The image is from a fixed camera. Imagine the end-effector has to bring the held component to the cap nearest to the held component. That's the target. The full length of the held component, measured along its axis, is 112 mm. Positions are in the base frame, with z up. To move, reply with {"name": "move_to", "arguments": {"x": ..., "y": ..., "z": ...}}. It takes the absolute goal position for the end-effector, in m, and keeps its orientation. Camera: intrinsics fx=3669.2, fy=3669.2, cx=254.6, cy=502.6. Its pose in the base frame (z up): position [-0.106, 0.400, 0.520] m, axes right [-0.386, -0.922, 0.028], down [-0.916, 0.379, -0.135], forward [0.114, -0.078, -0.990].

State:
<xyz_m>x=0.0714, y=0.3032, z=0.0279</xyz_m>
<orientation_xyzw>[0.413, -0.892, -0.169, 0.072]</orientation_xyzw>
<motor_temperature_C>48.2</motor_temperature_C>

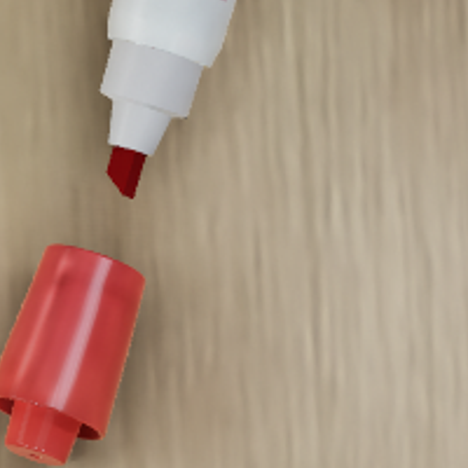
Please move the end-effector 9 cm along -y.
{"name": "move_to", "arguments": {"x": 0.0714, "y": 0.2132, "z": 0.0279}}
